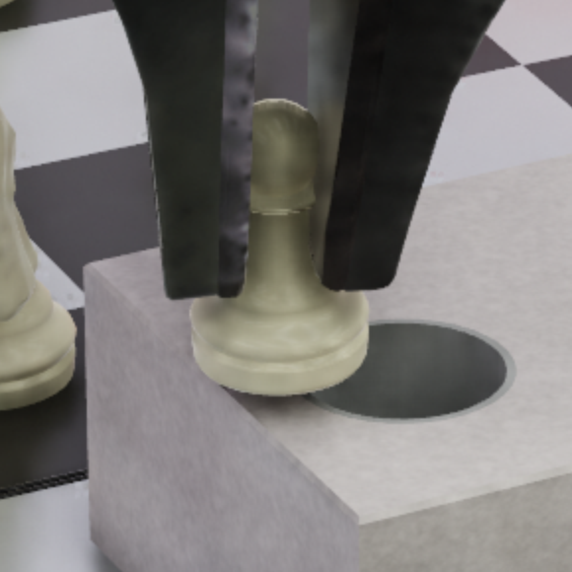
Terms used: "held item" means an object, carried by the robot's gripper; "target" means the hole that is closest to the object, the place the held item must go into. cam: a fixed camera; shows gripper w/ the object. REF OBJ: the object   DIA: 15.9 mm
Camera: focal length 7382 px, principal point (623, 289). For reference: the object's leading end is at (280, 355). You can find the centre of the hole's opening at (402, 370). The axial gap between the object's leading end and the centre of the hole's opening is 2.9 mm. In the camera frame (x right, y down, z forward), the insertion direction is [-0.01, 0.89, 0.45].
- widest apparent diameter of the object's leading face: 174 px
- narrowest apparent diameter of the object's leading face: 83 px
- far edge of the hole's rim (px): (401, 322)
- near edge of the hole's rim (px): (403, 419)
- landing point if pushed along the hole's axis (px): (281, 384)
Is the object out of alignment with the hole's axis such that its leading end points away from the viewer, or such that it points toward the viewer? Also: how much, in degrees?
1.1° away
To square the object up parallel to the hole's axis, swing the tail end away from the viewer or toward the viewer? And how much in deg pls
1.1° away
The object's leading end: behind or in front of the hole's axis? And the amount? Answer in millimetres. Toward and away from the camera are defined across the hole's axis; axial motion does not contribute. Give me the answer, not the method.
2.5 mm in front
